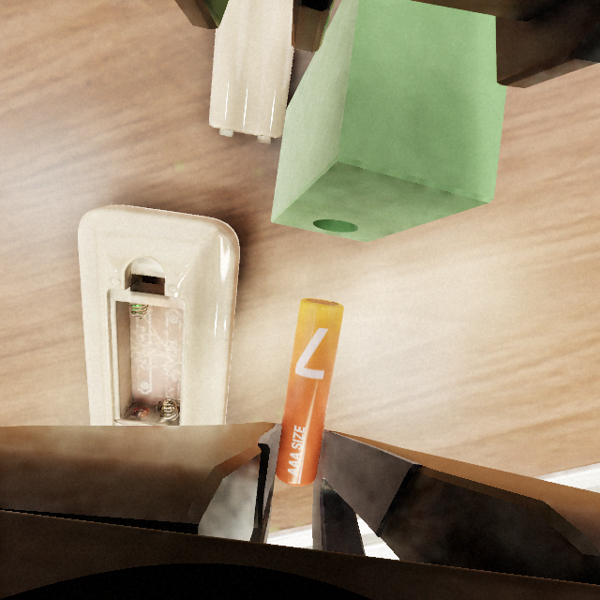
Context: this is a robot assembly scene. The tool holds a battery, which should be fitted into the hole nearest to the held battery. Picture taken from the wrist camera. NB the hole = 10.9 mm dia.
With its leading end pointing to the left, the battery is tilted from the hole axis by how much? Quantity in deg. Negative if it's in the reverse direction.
-1

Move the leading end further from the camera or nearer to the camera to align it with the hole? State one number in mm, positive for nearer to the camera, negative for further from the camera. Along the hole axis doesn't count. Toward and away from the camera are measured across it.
-3.0

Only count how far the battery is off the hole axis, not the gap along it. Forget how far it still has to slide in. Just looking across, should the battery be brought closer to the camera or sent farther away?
farther away

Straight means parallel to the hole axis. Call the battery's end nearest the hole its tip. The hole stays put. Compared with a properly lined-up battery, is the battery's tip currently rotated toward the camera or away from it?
The tip is rotated 10° toward the camera.

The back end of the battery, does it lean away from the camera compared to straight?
Yes
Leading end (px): (322, 301)
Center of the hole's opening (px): (335, 226)
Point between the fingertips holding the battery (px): (296, 456)
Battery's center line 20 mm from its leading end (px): (309, 385)
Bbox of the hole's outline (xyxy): [312, 219, 358, 232]
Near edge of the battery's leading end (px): (321, 304)
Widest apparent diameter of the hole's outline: 46 px
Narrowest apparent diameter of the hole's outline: 12 px
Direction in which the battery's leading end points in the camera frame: [0.15, -0.98, -0.14]

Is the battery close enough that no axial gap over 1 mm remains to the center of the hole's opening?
No
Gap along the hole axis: 18.4 mm
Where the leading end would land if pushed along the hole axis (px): (333, 222)
